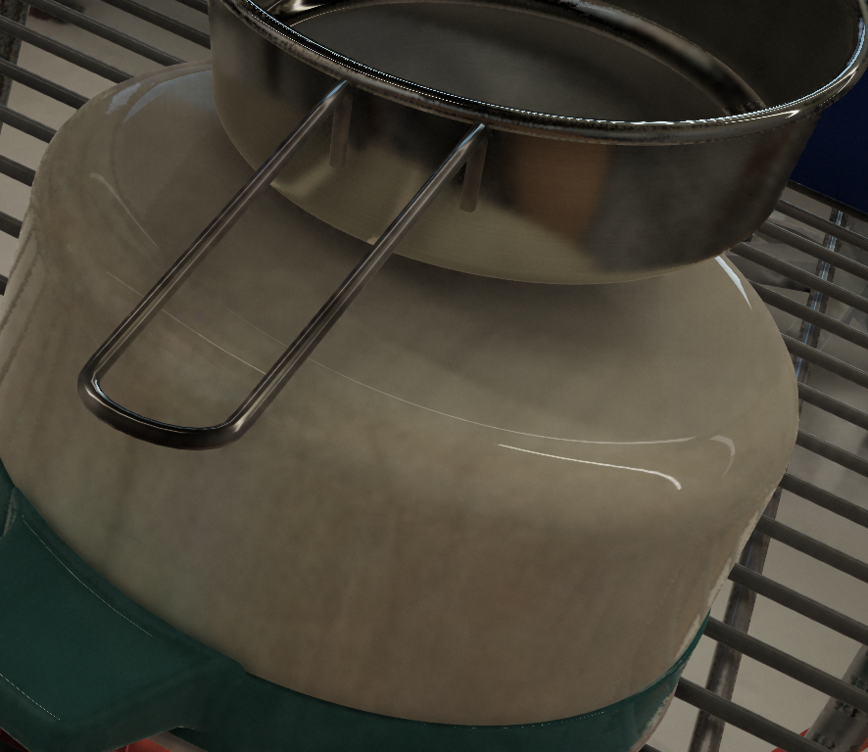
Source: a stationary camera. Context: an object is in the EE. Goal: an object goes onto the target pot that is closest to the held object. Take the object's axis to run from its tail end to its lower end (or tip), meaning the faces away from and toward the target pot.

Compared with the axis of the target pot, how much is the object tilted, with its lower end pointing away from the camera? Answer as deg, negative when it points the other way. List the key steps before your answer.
If it were straight, the object would be seen about 68° from end-on
It's seen about 61° from end-on
Its tail end leans 68 - 61 = 7° nearer to the camera, so its lower end points further from the camera
So: +7
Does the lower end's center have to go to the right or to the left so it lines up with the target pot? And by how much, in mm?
0.9 mm left
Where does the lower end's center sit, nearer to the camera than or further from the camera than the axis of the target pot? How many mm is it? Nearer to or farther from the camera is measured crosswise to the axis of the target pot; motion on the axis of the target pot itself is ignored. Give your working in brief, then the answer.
Lower end at (497, 126), target pot at (449, 230)
Gap along the axis ≈ 12.8 mm
Pushed straight on, it lands at (469, 197)
Its miss has a component of 38.6 px further from the camera
Scale that way ≈ 2.79 px/mm
Offset = 38.6 / 2.79 = 13.8 mm
So: 13.8 mm further
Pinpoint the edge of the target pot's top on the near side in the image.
(376, 411)
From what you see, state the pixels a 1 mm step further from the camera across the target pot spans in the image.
2.9
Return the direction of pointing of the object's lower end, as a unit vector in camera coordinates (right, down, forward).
[-0.15, 0.78, 0.61]
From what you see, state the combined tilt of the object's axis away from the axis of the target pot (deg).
12
